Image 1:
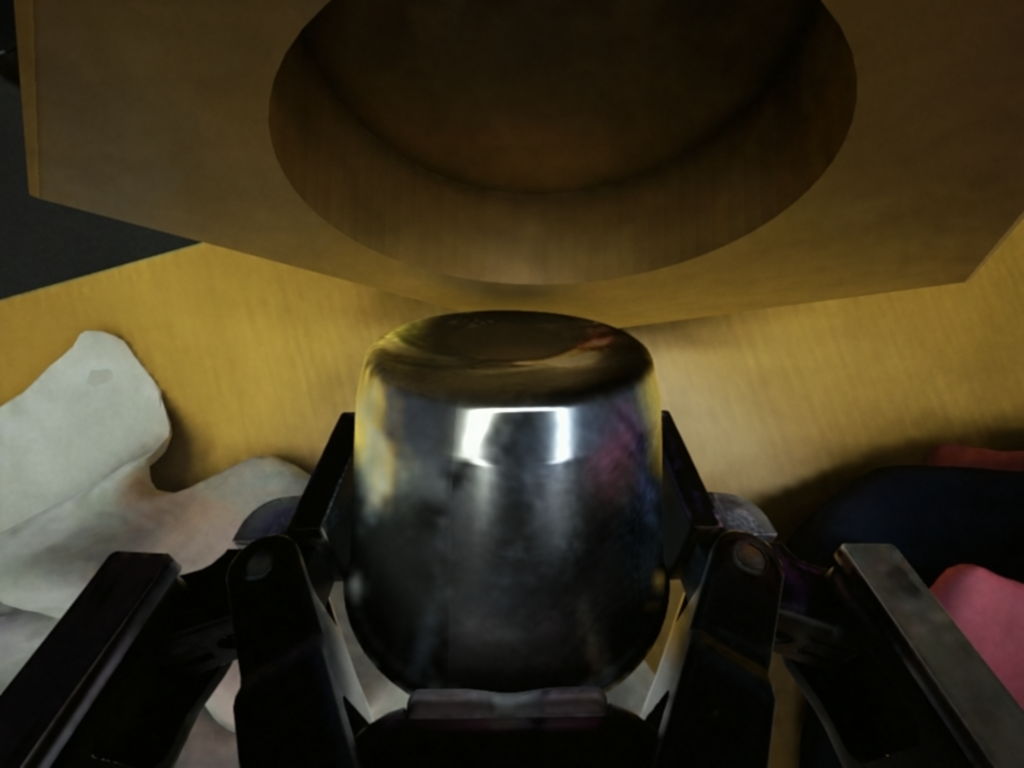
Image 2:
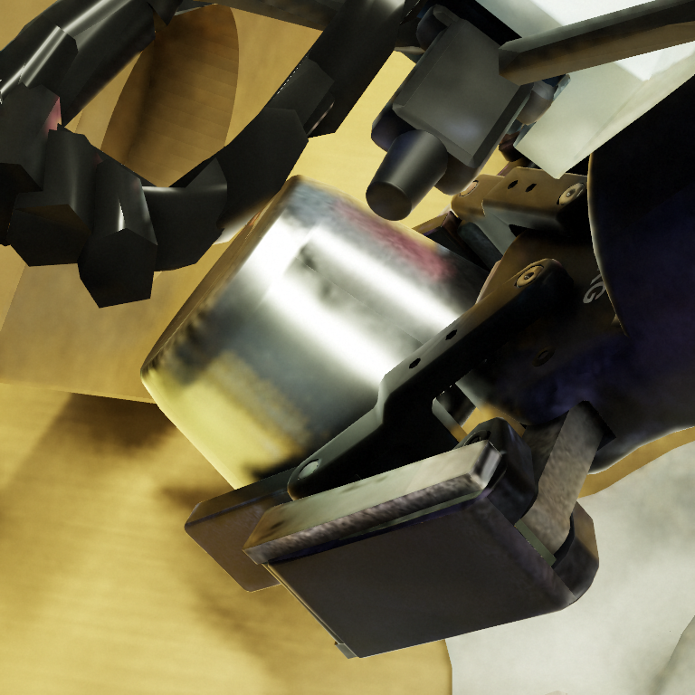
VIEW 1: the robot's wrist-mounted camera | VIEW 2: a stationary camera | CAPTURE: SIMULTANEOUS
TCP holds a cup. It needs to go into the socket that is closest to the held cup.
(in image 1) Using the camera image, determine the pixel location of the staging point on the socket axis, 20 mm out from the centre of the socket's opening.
(543, 347)
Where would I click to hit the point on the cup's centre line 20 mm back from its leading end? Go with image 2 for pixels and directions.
(287, 328)
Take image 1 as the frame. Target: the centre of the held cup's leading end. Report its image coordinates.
(509, 339)
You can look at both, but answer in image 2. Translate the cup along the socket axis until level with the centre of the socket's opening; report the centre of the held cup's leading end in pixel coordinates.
(157, 250)
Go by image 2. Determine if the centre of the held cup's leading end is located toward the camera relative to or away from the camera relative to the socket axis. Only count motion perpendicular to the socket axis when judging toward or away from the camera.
Away
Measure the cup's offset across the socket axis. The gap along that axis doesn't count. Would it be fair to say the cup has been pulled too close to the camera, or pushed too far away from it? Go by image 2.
pushed
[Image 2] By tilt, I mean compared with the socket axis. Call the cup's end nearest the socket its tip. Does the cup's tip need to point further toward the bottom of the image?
Yes
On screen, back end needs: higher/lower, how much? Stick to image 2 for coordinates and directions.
Higher, 18°
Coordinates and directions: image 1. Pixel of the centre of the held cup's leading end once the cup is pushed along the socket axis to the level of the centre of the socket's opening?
(510, 271)
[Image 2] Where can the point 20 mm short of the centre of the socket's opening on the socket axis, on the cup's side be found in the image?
(251, 180)
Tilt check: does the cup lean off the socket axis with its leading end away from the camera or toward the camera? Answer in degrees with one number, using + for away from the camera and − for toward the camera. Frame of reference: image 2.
-21
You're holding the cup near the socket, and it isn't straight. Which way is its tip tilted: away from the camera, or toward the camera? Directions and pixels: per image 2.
toward
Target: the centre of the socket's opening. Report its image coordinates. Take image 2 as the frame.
(166, 149)
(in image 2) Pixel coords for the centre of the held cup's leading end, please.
(215, 272)
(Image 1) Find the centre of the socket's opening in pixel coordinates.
(544, 209)
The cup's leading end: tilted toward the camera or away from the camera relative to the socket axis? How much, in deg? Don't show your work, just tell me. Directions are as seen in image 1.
28° toward
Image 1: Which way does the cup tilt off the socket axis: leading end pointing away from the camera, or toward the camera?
Toward
